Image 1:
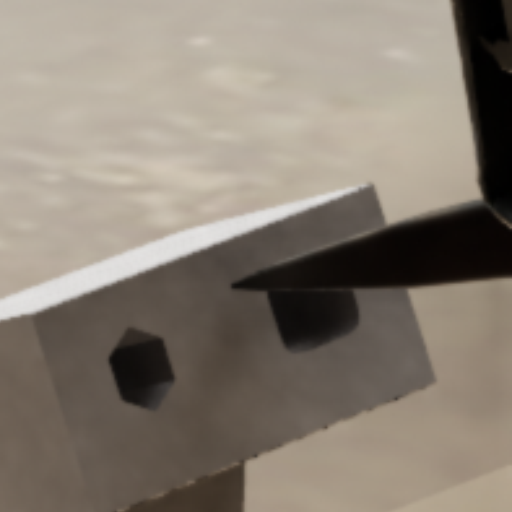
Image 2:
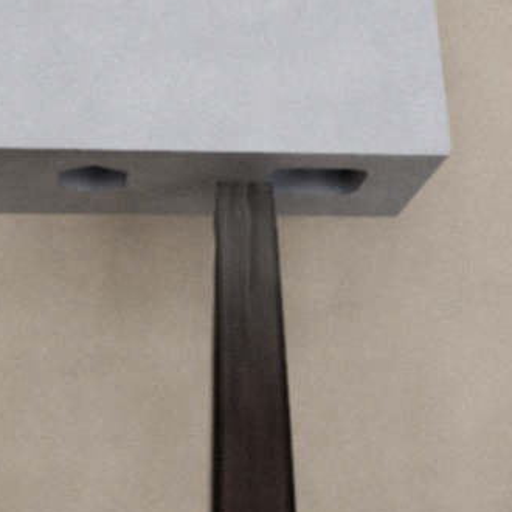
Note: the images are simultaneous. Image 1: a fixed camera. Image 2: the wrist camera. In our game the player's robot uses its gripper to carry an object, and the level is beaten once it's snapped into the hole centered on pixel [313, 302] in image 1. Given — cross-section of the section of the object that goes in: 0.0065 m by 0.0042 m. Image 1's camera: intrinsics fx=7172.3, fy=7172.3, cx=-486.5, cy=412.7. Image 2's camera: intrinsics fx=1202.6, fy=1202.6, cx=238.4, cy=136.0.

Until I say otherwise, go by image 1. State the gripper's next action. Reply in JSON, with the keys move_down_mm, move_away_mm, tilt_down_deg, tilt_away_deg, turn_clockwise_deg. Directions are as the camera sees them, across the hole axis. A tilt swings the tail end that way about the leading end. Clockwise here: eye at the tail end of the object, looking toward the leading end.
{"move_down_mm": 3.3, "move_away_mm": 8.0, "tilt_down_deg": -3, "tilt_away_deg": 1, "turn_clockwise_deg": 1}
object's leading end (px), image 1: [252, 278]
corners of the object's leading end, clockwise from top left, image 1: [228, 280], [271, 263], [275, 276], [232, 293]
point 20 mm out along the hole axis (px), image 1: [468, 265]
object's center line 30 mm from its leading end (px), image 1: [489, 237]
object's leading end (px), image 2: [244, 182]
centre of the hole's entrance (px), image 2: [313, 182]
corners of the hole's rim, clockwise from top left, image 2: [270, 167], [372, 169], [353, 195], [257, 194]
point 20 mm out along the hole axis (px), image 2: [326, 384]
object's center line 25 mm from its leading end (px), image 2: [250, 454]
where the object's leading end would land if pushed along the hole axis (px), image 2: [243, 166]
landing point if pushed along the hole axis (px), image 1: [239, 281]
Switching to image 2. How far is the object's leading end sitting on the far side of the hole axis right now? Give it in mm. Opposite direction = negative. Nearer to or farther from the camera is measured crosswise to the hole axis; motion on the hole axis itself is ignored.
-6
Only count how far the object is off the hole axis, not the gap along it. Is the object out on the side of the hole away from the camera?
No
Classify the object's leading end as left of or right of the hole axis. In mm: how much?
left, 7 mm
